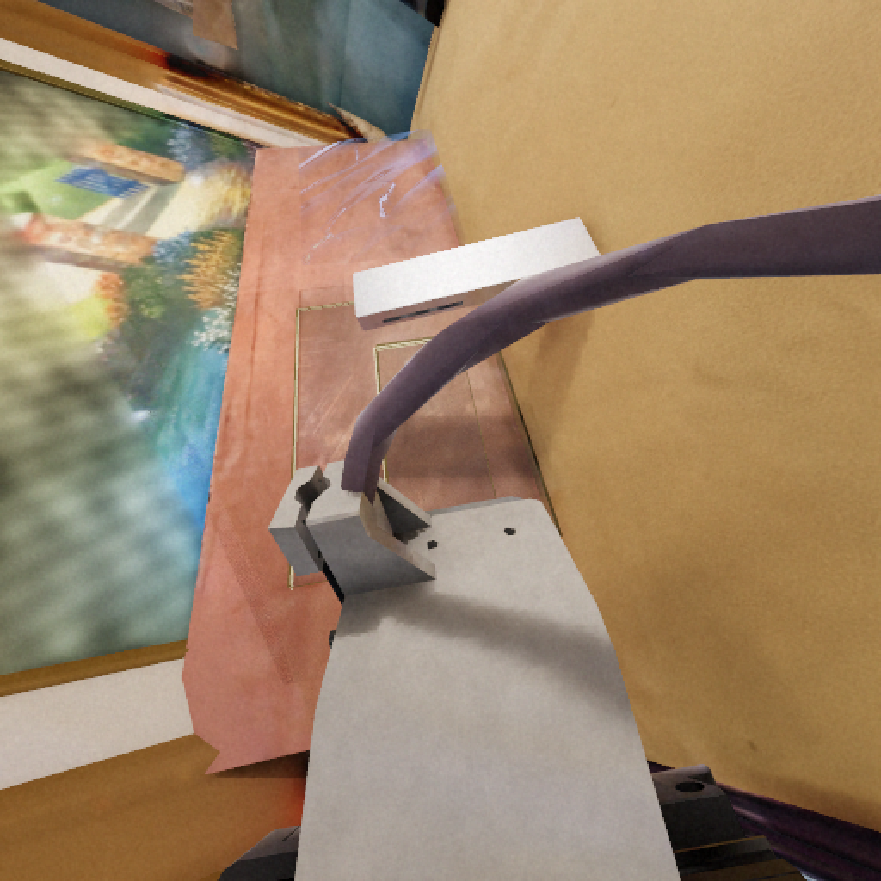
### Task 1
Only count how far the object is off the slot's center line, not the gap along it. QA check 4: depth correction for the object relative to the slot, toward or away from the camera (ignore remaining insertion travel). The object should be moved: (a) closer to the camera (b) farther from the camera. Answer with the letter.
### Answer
b

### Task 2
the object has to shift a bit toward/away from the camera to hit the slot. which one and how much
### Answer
away, 2 mm

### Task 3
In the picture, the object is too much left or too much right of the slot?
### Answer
Too much left

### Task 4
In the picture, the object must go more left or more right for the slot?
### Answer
More right

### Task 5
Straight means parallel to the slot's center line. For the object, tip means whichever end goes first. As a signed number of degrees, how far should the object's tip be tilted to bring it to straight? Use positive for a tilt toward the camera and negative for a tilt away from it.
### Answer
-2°

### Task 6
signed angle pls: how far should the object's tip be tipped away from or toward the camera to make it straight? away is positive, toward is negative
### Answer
+2°

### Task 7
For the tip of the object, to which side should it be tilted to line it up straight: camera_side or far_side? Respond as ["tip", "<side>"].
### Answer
["tip", "far_side"]

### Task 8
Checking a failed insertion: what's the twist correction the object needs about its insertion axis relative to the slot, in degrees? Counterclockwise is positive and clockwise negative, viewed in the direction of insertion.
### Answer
4°

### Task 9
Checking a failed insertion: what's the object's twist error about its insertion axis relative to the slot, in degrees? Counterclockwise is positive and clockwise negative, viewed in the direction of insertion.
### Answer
-4°
